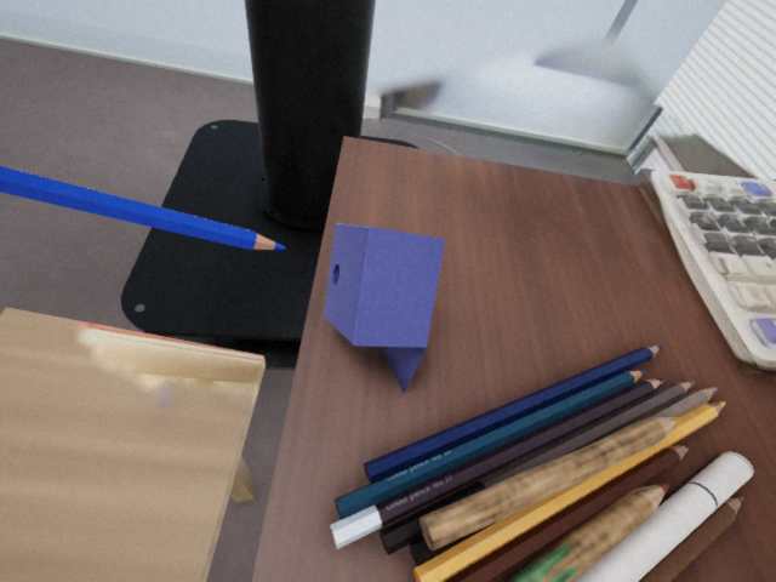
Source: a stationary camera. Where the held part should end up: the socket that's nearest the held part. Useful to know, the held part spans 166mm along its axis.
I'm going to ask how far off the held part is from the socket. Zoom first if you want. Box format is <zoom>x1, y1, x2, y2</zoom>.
<zoom>200, 170, 400, 370</zoom>
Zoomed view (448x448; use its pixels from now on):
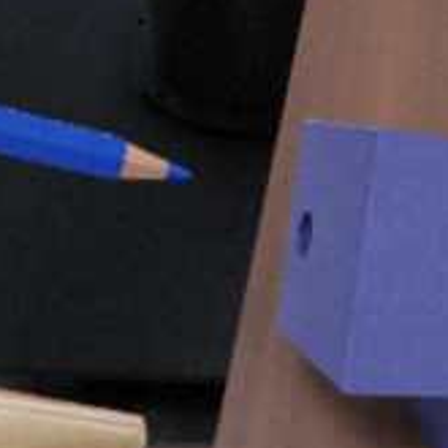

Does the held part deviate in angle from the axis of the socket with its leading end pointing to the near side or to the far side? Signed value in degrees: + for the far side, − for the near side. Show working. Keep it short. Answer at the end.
If it were straight, the held part would be seen about 80° from end-on
It's seen about 75° from end-on
Its tail end leans 80 - 75 = 5° to the near side, so its leading end points to the far side
=> 5

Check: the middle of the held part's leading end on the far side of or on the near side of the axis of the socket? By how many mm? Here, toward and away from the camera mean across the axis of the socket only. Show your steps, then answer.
Leading end at [189, 176], socket at [304, 234]
Gap along the axis ≈ 18.3 mm
Pushed straight in, it lands at [297, 189]
Its miss has a component of 11.8 px to the far side
Scale that way ≈ 1.75 px/mm
Offset = 11.8 / 1.75 = 6.7 mm
=> 6.7 mm to the far side

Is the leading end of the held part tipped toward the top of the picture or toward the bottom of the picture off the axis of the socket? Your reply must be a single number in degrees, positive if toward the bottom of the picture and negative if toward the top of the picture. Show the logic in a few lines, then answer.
Leading end at [189, 176]
20 mm back along its center line: [60, 144]
If it were straight, that would be at [57, 159]
The difference has a component of 14.8 px toward the top of the picture
At about 6.6 px/mm, that's 14.8 / 6.6 = 2.2 mm
Its tail end leans asin(2.2 / 20) = 6° that way, so its leading end points toward the bottom of the picture
=> 6
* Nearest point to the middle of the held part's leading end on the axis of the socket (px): [192, 222]
